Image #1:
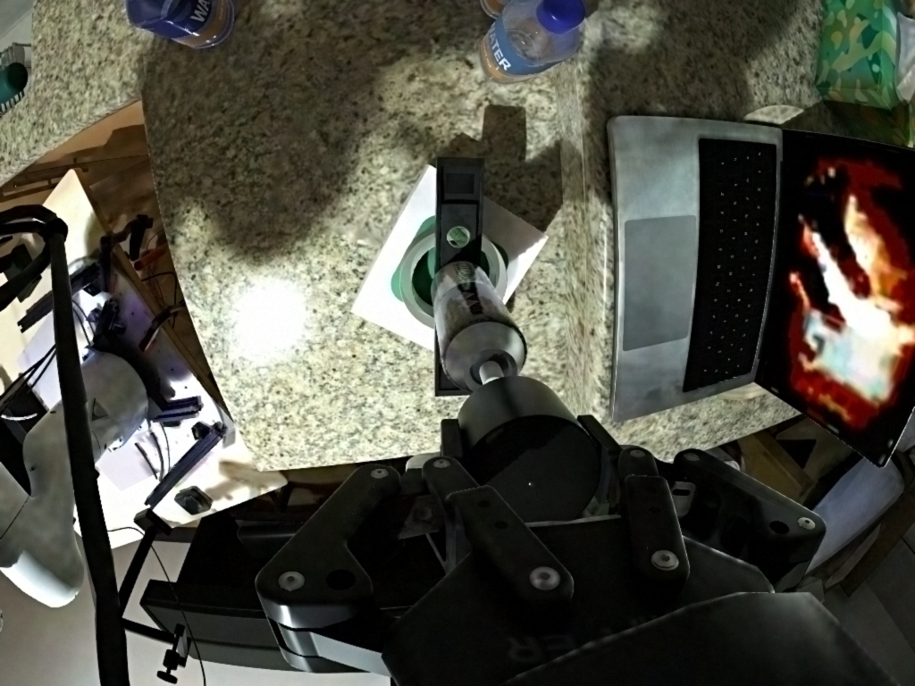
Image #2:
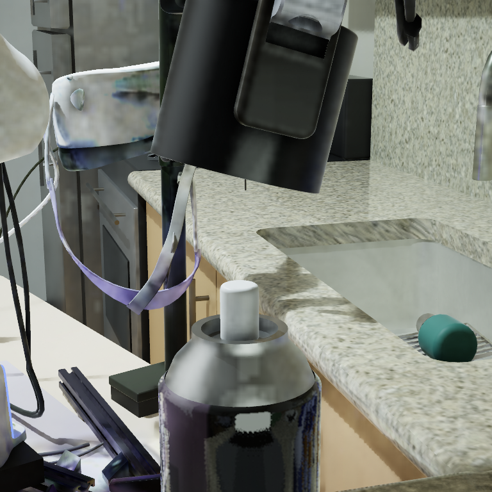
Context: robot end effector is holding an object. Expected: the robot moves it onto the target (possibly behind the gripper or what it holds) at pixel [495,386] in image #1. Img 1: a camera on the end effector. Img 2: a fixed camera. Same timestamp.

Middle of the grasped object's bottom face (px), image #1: (511, 429)
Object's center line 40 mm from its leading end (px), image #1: (529, 473)
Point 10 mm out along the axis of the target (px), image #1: (499, 397)
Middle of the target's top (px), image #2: (239, 284)
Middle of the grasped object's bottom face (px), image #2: (234, 173)
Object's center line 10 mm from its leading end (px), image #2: (242, 140)
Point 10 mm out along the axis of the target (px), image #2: (239, 252)
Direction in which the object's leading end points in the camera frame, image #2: [-0.24, 0.96, 0.12]
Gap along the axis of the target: 35 mm
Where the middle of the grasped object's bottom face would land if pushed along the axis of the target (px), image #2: (235, 285)
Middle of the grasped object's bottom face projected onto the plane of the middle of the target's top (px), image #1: (496, 389)
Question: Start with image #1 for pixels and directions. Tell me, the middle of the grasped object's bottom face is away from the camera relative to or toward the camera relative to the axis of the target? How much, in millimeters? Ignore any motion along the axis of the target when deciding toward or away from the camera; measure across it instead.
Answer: Away, 2 mm
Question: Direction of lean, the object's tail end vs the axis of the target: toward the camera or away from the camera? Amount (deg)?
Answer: Toward, 16°
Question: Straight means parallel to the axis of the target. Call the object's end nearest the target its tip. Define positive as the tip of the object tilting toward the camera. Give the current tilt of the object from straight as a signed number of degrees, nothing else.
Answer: -16
